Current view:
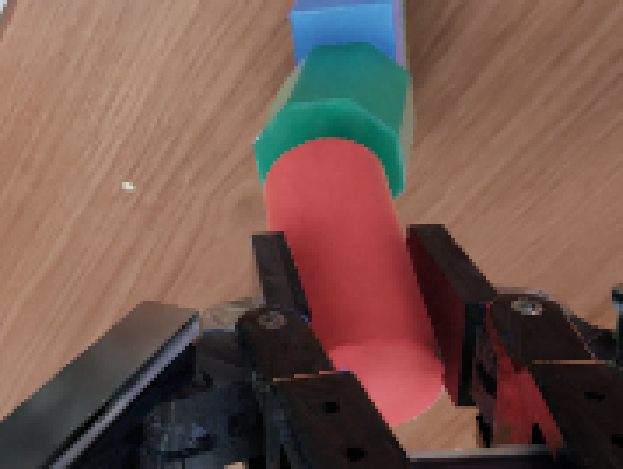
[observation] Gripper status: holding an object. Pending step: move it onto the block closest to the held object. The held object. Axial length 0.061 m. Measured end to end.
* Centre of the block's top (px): (327, 167)
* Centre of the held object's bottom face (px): (323, 184)
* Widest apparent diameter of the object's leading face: 122 px
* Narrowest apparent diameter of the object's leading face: 90 px
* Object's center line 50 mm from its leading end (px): (358, 345)
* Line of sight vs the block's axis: 30°
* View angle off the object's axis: 42°
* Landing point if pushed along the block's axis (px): (328, 167)
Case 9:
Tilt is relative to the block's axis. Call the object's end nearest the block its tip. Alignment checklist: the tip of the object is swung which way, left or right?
left
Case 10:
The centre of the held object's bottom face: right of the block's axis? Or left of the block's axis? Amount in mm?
0 mm
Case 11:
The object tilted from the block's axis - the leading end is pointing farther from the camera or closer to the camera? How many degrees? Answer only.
Closer, 7°
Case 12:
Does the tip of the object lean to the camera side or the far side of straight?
It leans to the camera side, by 7°.
